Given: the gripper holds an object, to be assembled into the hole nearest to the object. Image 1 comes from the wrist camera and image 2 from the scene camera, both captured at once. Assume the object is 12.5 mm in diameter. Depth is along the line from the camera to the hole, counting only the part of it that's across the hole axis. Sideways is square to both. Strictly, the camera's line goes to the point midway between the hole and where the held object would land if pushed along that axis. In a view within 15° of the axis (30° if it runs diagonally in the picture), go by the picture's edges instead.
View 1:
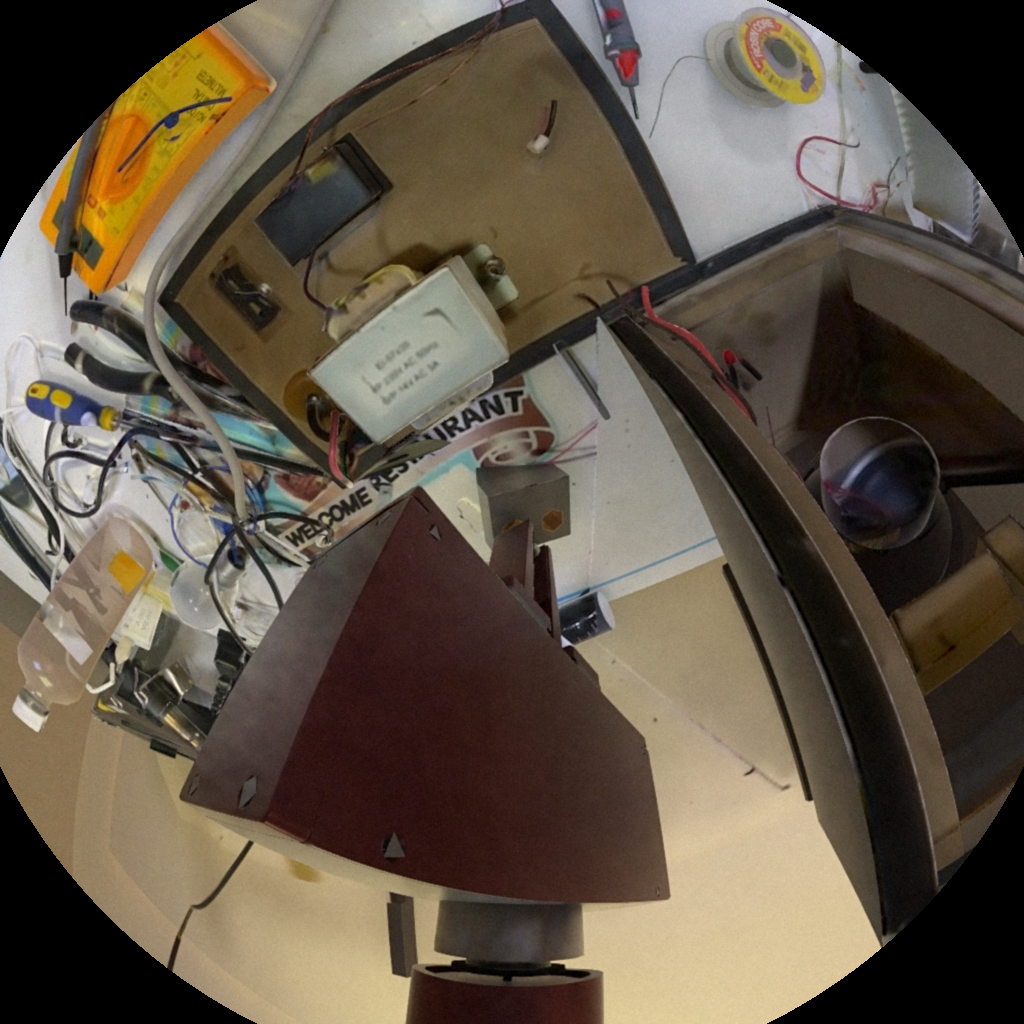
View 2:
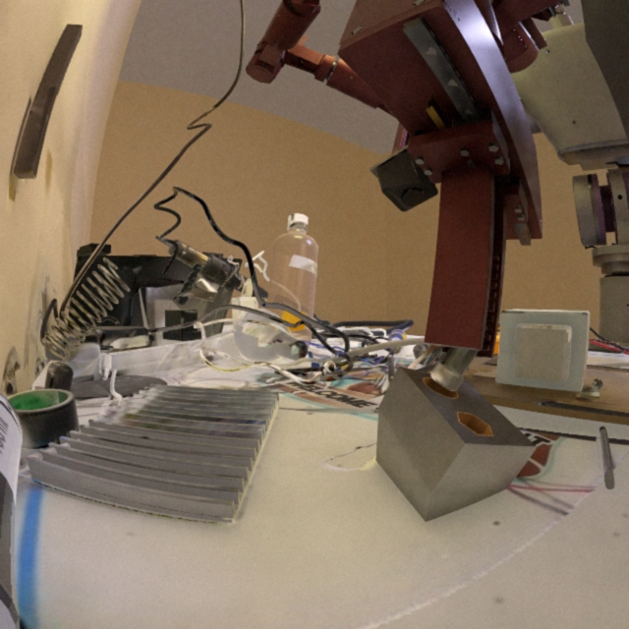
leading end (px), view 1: [516, 534]
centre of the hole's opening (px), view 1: [514, 531]
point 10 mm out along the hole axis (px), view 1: [521, 540]
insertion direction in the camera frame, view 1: [-0.37, -0.43, 0.83]
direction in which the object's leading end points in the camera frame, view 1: [-0.31, -0.27, 0.91]
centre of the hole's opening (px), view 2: [440, 387]
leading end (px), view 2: [442, 383]
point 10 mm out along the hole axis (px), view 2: [452, 365]
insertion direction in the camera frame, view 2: [-0.34, 0.91, 0.25]
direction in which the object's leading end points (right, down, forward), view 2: [-0.49, 0.85, 0.16]
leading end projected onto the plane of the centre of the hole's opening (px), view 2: [440, 387]
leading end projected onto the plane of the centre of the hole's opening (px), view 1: [515, 532]
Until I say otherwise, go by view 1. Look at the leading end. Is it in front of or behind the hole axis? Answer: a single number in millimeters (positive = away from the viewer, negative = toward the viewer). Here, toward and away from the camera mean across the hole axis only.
+0.5
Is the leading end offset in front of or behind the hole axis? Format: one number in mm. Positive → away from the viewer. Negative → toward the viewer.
+0.5
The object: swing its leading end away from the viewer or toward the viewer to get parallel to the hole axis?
toward
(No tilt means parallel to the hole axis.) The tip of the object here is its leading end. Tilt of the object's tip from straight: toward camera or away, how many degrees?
Away, 10°
